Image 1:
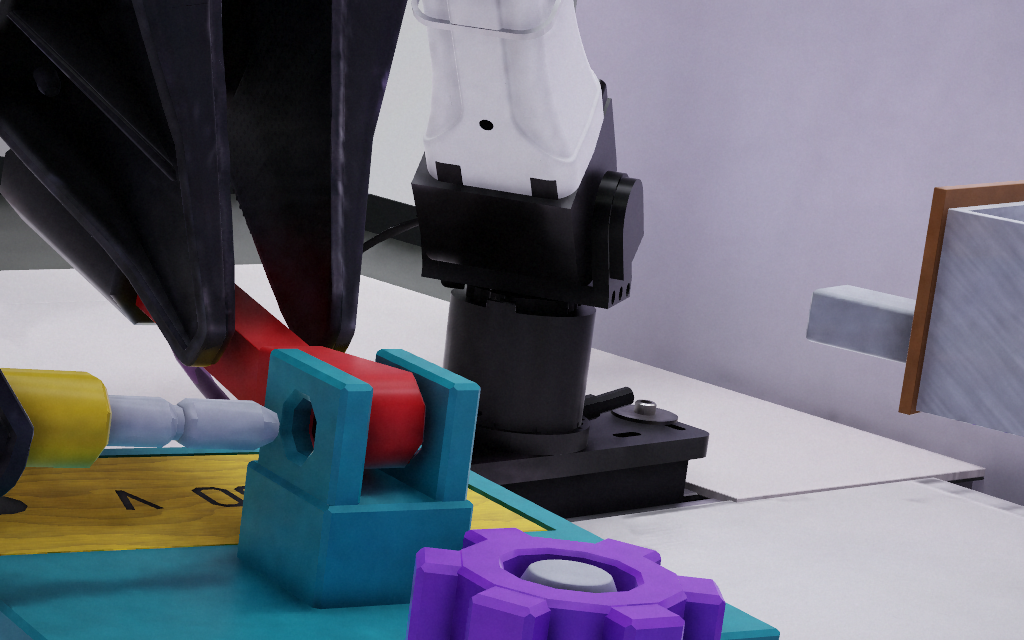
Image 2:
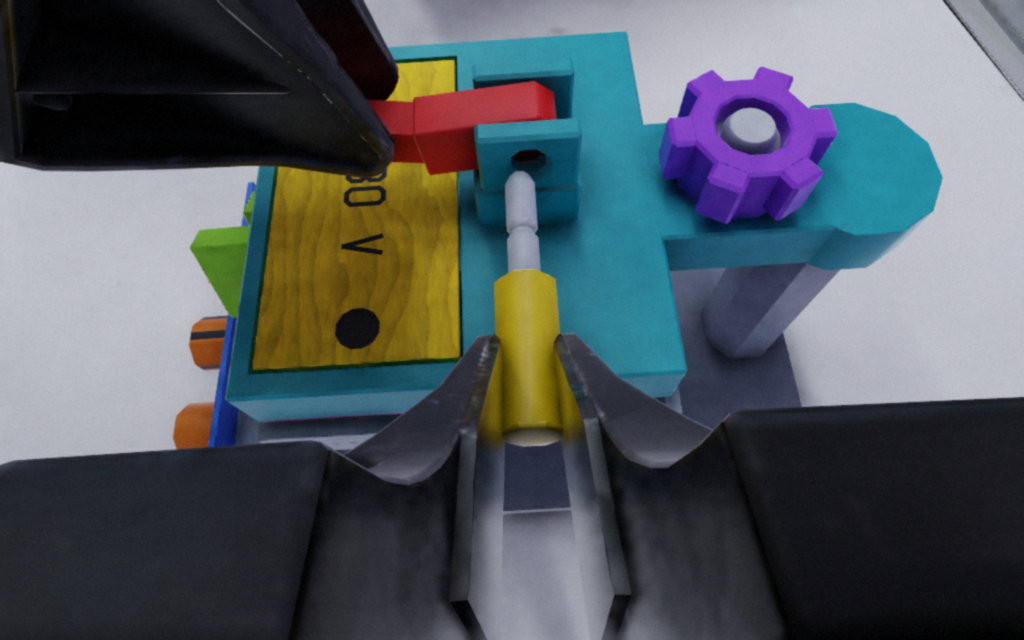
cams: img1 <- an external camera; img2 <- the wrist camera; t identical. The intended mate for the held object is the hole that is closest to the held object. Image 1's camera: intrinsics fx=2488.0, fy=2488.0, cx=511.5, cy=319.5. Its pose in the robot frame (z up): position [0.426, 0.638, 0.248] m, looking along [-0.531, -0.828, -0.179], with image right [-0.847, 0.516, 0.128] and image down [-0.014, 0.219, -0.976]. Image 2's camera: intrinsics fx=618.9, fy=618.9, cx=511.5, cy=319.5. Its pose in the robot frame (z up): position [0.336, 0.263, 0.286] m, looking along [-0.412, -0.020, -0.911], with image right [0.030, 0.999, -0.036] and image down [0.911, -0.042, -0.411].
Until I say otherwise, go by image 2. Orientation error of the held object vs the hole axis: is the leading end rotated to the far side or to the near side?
far side
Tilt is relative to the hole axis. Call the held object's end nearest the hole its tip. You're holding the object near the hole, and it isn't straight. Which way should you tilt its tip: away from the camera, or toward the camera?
toward
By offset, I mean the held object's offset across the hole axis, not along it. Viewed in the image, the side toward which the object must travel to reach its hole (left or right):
Right
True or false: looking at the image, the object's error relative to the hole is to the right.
False
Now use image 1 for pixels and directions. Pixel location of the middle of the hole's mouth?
(298, 427)
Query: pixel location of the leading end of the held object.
(273, 426)
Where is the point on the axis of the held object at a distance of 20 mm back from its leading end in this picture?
(168, 422)
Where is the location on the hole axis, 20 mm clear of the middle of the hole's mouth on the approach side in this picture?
(193, 429)
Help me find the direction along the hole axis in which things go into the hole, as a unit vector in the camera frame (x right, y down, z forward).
[0.84, 0.01, 0.54]
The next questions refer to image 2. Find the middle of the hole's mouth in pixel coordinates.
(529, 164)
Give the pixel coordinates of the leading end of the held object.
(519, 176)
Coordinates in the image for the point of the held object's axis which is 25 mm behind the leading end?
(523, 253)
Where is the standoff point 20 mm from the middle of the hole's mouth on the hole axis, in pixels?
(532, 226)
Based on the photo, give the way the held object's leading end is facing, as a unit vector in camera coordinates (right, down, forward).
[-0.04, -0.89, 0.45]
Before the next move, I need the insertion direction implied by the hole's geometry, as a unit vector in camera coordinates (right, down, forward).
[-0.04, -0.91, 0.41]
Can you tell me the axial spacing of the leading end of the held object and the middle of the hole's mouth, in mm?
3.5
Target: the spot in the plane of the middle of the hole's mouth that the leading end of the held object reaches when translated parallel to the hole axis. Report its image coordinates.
(518, 166)
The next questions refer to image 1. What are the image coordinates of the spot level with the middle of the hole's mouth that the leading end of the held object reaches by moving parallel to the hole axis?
(291, 425)
